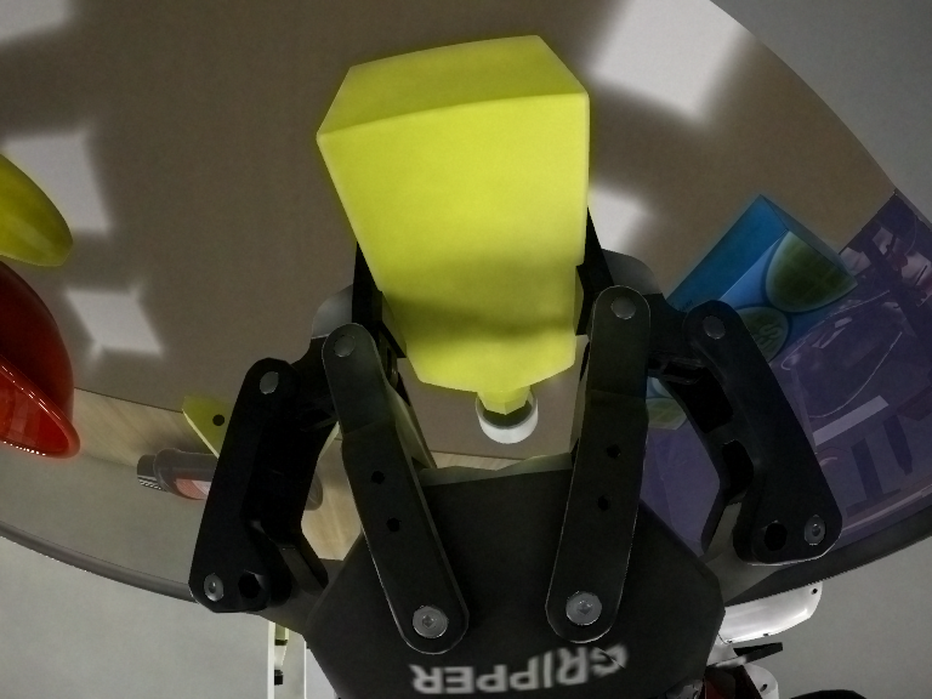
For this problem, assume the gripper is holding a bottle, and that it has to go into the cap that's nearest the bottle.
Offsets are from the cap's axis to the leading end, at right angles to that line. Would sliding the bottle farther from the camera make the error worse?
Yes
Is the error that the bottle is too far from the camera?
Yes
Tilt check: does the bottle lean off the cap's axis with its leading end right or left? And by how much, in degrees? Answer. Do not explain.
0.9° left
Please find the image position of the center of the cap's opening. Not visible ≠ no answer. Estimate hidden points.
[506, 402]
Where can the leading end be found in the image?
[503, 391]
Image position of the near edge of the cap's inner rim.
[510, 426]
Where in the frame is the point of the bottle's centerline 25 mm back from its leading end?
[498, 358]
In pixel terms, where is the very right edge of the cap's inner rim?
[533, 397]
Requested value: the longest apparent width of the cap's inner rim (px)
54
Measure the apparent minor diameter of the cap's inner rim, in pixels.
47
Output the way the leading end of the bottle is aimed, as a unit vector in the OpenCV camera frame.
[0.15, 0.57, 0.81]
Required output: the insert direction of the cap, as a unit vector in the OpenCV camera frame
[0.17, 0.57, 0.80]
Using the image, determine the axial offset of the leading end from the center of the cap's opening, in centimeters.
0.7
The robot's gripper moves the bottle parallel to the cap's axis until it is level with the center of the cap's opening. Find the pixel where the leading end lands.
[505, 399]
